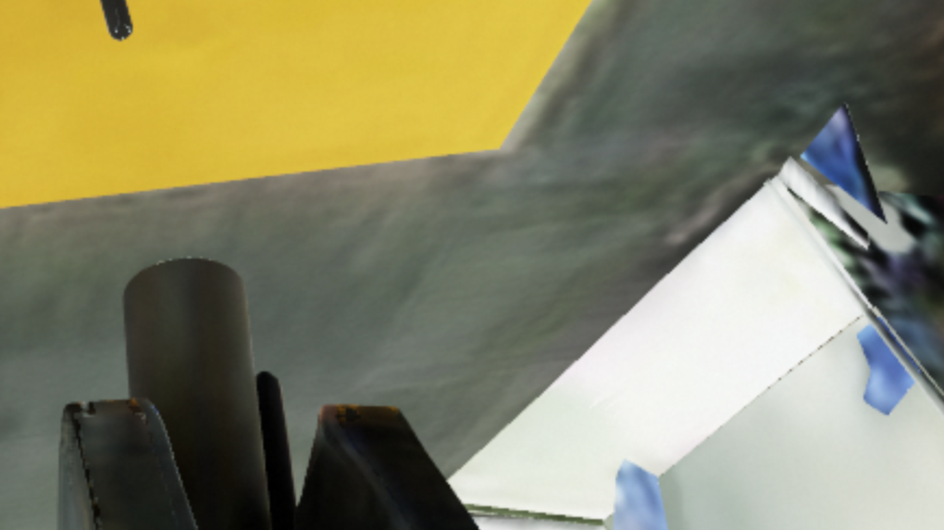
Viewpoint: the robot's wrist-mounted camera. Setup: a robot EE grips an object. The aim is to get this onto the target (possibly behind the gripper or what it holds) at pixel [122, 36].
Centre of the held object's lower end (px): [183, 292]
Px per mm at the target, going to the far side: 5.4
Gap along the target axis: 29.4 mm
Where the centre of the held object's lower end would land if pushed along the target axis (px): [118, 59]
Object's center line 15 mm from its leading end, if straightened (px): [220, 424]
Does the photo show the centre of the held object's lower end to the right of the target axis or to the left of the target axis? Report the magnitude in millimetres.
1.1 mm left
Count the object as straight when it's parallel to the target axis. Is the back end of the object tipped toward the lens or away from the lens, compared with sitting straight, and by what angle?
Toward the lens, 9°
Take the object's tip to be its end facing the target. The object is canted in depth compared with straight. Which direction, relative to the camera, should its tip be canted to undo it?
Toward the camera
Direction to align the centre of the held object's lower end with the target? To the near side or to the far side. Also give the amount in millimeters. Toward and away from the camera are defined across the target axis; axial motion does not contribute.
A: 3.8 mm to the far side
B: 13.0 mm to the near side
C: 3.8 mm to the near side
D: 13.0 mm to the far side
C
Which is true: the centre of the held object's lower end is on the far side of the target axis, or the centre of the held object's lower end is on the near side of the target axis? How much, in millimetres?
3.8 mm to the far side
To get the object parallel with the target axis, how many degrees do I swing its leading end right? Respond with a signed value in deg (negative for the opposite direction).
-8
